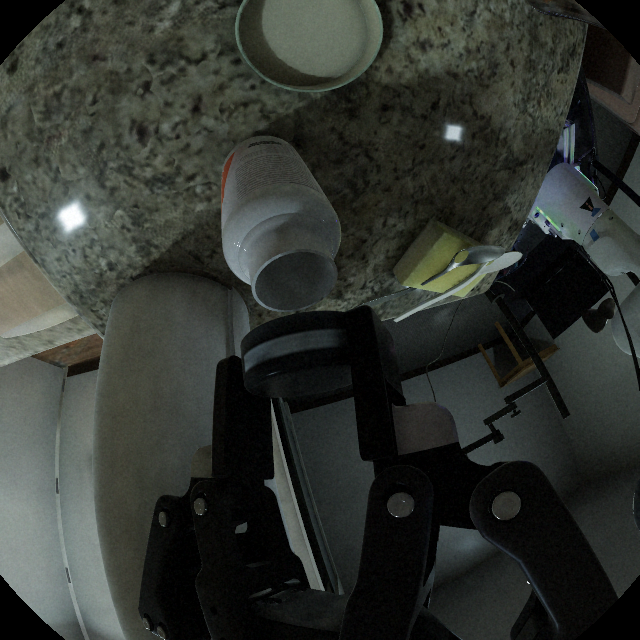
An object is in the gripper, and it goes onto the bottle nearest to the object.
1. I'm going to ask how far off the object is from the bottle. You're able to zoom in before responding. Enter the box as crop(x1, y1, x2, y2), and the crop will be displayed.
crop(190, 190, 410, 410)
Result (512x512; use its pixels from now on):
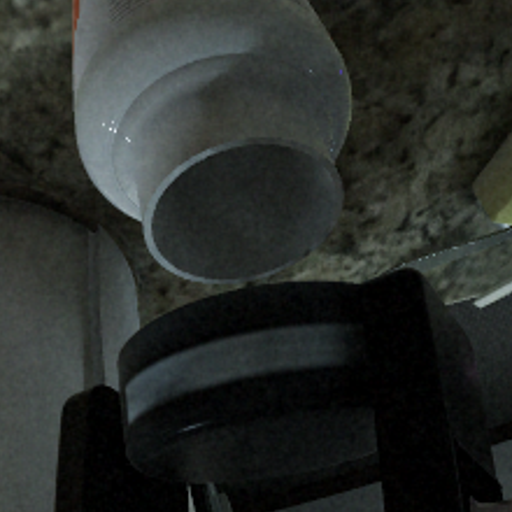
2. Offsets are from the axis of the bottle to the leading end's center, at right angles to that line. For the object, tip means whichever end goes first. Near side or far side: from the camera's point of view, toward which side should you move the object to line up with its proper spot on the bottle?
Near side
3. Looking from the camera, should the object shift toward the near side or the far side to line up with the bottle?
Near side
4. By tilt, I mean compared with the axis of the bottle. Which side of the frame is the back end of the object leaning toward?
Left
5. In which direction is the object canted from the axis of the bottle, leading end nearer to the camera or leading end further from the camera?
Nearer
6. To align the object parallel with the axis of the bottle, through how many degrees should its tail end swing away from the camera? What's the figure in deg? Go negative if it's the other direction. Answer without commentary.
-10
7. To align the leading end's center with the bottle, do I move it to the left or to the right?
Right
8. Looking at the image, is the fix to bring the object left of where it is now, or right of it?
The fix is to bring it right.
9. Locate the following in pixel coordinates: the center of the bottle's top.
[245, 218]
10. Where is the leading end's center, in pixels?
[266, 349]
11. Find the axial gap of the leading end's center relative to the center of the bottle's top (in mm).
22.6
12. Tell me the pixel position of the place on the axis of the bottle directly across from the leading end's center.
[282, 337]
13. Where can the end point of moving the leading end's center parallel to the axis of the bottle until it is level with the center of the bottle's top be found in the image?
[231, 230]
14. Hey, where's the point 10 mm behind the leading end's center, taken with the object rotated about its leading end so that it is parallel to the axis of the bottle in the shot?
[285, 413]
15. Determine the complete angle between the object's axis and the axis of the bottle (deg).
12
